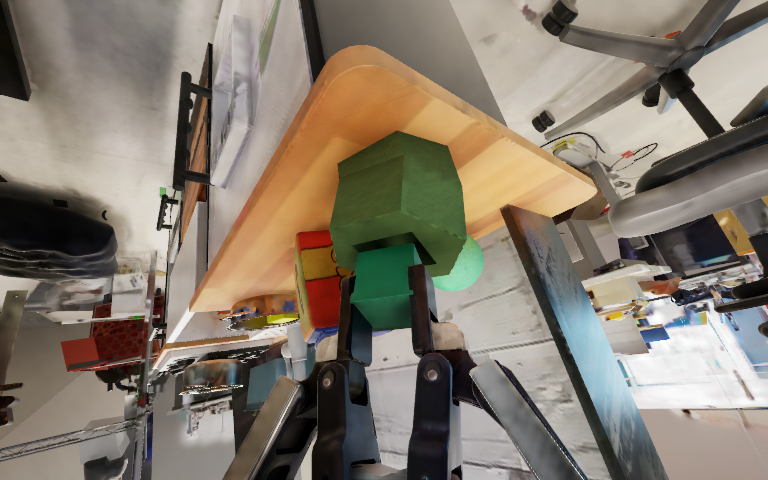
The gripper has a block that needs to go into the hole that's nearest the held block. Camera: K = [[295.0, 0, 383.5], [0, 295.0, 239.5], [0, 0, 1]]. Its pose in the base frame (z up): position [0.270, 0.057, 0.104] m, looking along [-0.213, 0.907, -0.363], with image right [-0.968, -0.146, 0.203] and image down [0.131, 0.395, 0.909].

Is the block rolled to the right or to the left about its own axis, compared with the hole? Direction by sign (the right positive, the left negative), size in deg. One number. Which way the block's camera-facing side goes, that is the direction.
8

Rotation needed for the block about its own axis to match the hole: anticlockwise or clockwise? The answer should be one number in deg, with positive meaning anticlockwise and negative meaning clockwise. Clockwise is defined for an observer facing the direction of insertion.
8

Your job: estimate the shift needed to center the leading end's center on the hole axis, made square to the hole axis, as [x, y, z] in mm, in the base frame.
[-0.4, 0.5, 0.2]

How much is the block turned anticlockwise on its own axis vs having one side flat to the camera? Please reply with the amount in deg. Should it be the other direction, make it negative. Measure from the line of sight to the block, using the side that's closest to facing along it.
20

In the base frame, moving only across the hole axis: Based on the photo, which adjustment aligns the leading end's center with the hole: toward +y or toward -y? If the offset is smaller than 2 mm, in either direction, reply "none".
none

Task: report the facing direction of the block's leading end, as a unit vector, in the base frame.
[-0.30, 0.32, -0.90]

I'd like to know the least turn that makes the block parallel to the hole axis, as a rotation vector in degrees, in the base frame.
[-10, -1, 3]

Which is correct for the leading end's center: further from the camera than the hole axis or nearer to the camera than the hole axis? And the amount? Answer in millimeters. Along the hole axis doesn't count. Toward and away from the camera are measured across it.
Nearer, 0.6 mm

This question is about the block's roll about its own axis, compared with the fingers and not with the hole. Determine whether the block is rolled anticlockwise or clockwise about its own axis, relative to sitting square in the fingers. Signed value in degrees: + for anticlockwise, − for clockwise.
-1

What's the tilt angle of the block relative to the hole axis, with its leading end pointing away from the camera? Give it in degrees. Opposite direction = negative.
11
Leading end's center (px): [394, 265]
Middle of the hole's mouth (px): [395, 255]
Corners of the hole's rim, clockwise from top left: [350, 245], [411, 231], [437, 263], [382, 273]
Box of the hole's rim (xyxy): [350, 231, 437, 273]
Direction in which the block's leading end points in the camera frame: [0.07, -0.73, 0.68]
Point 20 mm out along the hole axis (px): [393, 289]
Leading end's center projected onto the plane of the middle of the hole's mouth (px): [394, 254]
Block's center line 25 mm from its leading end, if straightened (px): [391, 311]
